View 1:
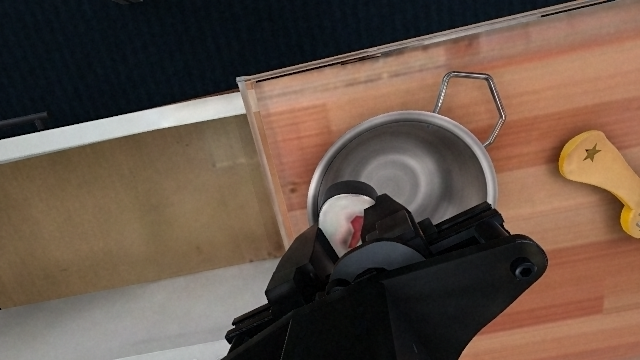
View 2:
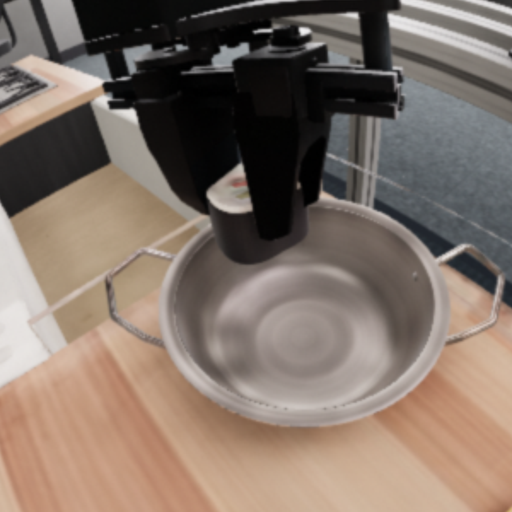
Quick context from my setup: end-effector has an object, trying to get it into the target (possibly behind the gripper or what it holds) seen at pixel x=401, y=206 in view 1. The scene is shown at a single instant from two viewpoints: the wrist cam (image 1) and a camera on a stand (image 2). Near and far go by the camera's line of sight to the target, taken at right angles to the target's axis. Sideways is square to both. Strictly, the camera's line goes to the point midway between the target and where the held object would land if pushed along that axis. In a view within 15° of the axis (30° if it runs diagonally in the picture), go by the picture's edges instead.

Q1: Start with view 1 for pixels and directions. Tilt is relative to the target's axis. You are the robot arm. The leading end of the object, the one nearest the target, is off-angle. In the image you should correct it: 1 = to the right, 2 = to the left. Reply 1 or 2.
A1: 2
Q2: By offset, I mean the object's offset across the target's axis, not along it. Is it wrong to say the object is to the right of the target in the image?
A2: Yes
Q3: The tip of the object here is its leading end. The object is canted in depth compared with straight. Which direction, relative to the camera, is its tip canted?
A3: Away from the camera
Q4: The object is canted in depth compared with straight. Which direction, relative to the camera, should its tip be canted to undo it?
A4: Toward the camera
